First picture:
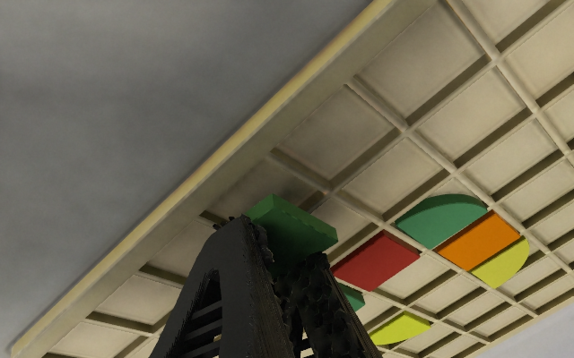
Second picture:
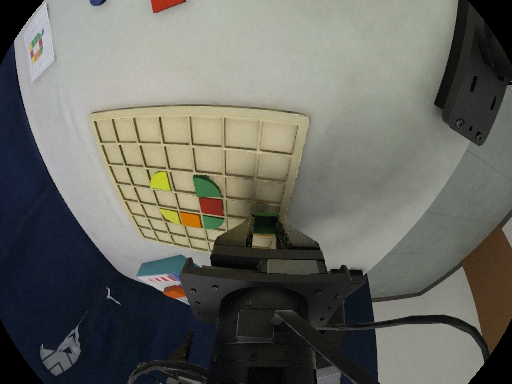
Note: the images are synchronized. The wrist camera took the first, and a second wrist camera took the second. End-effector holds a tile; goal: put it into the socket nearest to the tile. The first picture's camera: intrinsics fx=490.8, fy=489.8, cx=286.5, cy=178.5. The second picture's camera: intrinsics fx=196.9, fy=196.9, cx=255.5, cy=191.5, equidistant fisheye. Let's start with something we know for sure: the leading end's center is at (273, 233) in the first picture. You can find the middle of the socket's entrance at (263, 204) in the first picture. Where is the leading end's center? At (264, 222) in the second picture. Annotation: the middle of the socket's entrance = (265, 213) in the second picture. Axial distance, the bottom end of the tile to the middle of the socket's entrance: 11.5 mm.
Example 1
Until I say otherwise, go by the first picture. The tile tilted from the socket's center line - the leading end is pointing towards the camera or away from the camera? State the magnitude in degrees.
towards, 2 degrees
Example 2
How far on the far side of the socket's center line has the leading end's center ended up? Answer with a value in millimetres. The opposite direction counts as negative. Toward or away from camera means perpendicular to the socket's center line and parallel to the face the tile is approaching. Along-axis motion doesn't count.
0
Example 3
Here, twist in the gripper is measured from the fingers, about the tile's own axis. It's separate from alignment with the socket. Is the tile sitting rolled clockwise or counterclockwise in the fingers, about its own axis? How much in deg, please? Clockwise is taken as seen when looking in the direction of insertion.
clockwise, 1 degree
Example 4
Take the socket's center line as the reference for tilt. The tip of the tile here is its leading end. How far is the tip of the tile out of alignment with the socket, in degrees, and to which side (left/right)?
8 degrees, right
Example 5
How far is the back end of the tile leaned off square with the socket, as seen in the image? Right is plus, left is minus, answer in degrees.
-8°
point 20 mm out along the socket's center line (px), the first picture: (279, 257)
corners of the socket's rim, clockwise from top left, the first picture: (198, 215), (263, 156), (326, 194), (264, 244)
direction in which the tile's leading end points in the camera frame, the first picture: [-0.11, -0.74, 0.67]
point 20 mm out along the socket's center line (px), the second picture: (264, 228)
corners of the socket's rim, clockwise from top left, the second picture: (254, 203), (280, 206), (276, 223), (252, 220)
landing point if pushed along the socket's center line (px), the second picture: (265, 213)
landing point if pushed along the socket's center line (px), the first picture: (264, 204)
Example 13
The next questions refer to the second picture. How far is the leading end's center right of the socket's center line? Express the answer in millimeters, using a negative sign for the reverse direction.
0
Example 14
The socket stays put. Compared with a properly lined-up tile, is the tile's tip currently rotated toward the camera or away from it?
The tip is rotated 7° away from the camera.
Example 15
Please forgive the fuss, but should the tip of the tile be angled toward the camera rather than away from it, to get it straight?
Yes
